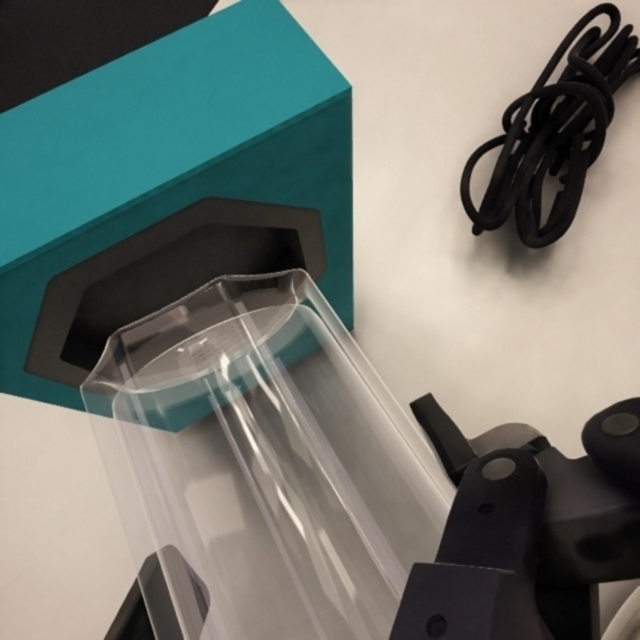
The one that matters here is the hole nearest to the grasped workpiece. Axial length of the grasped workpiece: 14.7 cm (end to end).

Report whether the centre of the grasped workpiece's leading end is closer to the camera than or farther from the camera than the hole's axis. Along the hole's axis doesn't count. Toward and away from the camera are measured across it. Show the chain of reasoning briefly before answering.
Leading end at (208, 336), hole at (200, 311)
Gap along the axis ≈ 7.9 mm
Pushed straight in, it lands at (197, 315)
Its miss has a component of 1.7 px farther from the camera
Scale that way ≈ 1.59 px/mm
Offset = 1.7 / 1.59 = 1.1 mm
So: Farther

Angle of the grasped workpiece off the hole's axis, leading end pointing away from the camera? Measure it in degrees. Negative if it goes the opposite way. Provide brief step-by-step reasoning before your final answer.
If it were straight, the grasped workpiece would be seen about 65° from end-on
It's seen about 71° from end-on
Its rear end leans 71 - 65 = 6° farther from the camera, so its leading end points closer to the camera
So: -6

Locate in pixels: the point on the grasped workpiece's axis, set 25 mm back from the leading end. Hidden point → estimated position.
(246, 412)

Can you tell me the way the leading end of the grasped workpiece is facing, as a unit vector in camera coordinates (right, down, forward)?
[-0.49, -0.84, 0.25]

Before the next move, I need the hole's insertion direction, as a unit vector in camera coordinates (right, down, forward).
[-0.50, -0.80, 0.33]

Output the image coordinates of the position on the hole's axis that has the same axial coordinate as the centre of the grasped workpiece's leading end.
(211, 333)

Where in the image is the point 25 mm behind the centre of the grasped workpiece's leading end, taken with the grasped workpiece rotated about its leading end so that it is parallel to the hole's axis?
(246, 411)

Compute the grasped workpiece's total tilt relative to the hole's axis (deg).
5
